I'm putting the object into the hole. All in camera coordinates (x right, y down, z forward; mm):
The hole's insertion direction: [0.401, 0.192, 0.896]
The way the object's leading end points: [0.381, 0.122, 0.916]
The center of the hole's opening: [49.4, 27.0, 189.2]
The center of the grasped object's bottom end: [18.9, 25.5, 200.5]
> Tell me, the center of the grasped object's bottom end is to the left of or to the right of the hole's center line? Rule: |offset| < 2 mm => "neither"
left
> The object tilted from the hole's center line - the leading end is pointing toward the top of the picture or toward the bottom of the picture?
up
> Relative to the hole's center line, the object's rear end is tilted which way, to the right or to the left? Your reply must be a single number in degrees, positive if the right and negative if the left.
1
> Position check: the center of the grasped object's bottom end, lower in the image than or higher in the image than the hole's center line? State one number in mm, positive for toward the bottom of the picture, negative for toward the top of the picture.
-3.9
